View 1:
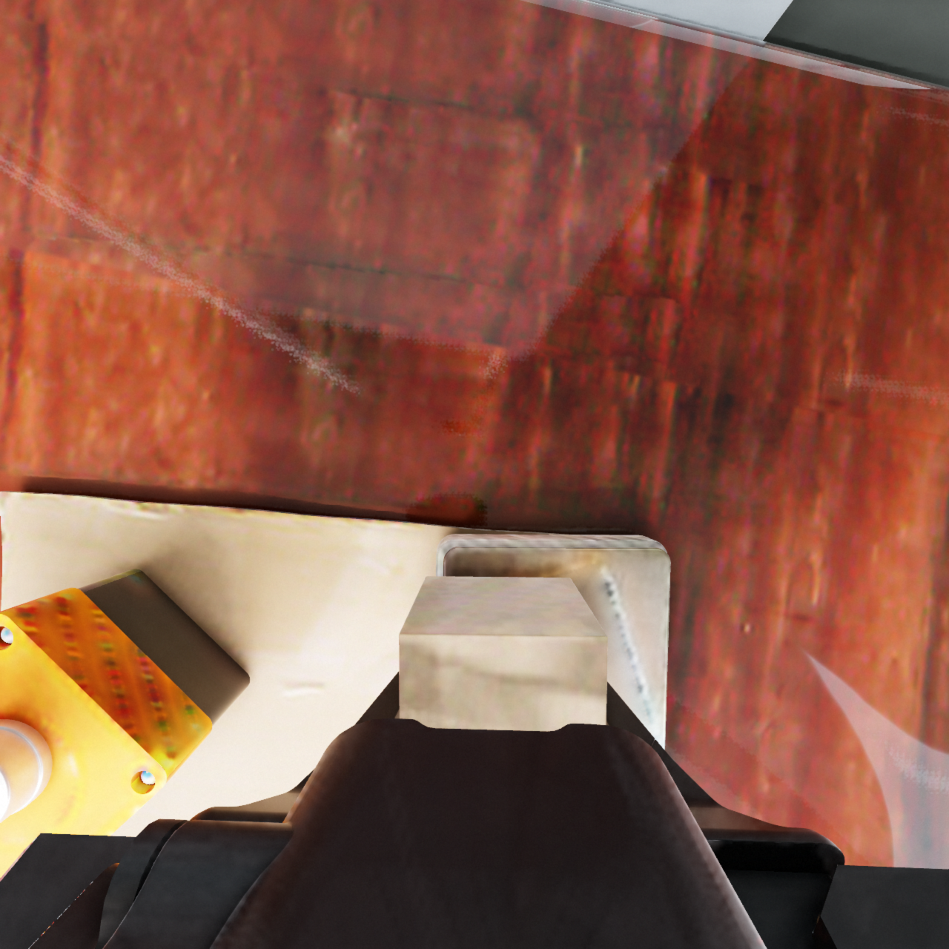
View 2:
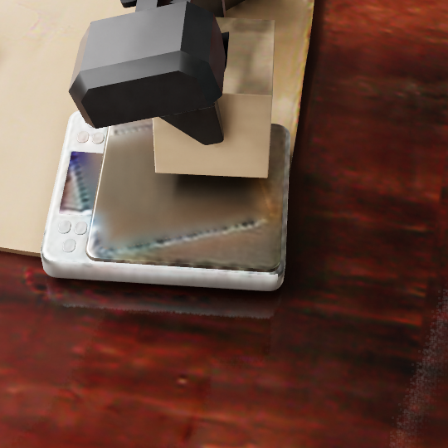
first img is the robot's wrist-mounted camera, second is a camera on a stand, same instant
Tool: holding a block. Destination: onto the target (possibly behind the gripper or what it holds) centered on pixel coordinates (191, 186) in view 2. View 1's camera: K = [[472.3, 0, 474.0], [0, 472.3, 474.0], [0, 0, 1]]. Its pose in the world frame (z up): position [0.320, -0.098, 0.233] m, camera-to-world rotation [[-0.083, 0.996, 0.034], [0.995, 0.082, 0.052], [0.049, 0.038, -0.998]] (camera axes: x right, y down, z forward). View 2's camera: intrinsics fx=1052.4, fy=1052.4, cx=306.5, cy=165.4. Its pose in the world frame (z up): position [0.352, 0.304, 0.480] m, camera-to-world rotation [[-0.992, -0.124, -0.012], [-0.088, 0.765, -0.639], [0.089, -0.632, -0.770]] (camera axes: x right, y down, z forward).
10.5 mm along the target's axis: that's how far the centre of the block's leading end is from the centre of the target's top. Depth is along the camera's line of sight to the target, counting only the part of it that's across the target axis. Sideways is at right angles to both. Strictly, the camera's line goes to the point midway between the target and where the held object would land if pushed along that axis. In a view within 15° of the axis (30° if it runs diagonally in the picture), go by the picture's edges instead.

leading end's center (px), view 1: (497, 647)
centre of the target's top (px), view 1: (556, 661)
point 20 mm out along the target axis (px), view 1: (568, 683)
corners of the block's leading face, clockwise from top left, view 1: (425, 575), (570, 577), (568, 718), (425, 716)
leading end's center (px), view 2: (215, 136)
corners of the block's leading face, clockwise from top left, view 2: (165, 97), (270, 102), (267, 178), (155, 173)
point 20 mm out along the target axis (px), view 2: (191, 162)
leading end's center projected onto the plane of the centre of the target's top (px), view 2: (214, 148)
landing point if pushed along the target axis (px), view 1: (495, 637)
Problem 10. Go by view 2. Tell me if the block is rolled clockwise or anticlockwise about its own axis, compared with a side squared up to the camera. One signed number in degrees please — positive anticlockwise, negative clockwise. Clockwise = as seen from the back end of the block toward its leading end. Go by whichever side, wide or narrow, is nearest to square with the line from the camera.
-3
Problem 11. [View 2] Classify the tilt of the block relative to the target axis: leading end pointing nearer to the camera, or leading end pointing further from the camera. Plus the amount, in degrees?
nearer, 4 degrees
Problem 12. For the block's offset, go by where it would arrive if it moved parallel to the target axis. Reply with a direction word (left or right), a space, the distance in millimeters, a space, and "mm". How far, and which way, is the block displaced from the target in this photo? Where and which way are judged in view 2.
right 12.5 mm
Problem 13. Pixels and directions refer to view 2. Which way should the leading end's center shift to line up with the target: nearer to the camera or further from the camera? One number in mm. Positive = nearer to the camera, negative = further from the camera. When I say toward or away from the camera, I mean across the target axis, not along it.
+26.6
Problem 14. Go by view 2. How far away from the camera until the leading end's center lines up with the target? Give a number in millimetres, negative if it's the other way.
-26.6
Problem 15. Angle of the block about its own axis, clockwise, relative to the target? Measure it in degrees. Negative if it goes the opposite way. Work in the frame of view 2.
-1
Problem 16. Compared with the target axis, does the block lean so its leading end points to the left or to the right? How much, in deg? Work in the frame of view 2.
right, 1 degree
